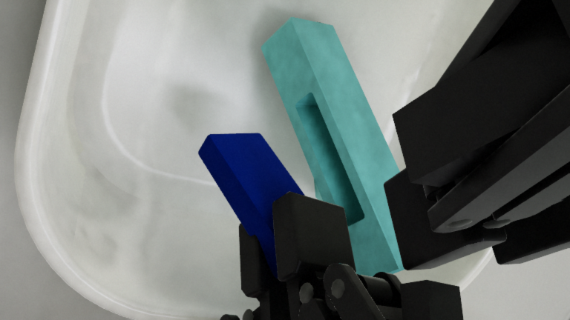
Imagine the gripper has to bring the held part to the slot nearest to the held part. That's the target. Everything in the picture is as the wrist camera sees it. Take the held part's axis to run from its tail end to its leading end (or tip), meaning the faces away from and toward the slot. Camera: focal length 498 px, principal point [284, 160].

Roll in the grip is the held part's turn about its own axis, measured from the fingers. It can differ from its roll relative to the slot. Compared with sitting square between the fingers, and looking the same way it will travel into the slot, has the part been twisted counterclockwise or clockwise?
counterclockwise
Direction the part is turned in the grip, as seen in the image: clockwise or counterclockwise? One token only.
counterclockwise
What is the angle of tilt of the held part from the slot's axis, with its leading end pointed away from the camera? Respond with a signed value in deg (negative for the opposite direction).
0
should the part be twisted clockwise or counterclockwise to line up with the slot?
clockwise
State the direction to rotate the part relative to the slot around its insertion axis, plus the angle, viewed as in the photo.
clockwise, 17°
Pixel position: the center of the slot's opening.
[328, 158]
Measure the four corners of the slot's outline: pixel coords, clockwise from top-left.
[294, 104], [311, 90], [365, 217], [345, 227]
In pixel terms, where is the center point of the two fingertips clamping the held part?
[289, 206]
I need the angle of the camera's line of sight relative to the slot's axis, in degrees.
39°
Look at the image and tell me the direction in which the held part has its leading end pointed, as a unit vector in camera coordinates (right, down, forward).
[0.69, -0.06, 0.72]
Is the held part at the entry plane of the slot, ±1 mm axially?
no
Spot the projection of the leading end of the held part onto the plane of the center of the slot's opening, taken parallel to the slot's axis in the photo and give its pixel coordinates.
[333, 187]
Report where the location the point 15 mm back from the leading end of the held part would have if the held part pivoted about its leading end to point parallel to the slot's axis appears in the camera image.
[252, 200]
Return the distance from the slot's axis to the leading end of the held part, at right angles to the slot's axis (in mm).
9 mm
